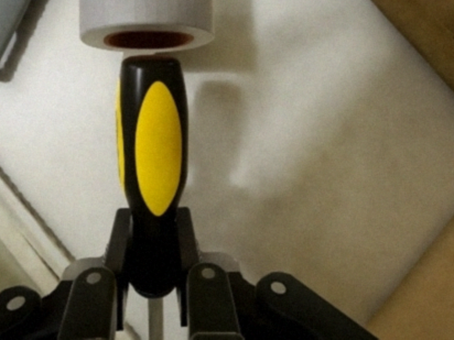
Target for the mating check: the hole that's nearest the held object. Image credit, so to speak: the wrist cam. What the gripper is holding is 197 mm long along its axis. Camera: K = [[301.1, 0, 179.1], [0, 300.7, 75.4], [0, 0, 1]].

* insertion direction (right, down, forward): [-0.03, -0.99, 0.10]
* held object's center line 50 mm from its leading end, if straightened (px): x=154, y=194
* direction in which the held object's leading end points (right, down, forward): [0.00, -0.99, -0.17]

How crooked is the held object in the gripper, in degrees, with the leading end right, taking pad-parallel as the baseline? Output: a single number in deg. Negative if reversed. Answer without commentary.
-1
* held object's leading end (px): x=150, y=55
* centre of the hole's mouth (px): x=148, y=41

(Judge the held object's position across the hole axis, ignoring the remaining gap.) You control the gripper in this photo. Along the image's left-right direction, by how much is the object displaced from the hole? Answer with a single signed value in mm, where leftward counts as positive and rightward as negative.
-0.7 mm

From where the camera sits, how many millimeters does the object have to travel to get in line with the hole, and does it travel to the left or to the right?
0.7 mm, to the left

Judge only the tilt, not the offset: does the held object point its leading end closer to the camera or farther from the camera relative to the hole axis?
closer

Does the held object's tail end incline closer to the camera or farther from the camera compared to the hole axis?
farther
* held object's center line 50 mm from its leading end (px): x=153, y=180

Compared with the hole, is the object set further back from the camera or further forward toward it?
Further forward

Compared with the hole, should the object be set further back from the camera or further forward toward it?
Further back

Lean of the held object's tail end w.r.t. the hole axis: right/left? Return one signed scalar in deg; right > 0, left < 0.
0
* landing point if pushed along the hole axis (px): x=150, y=36
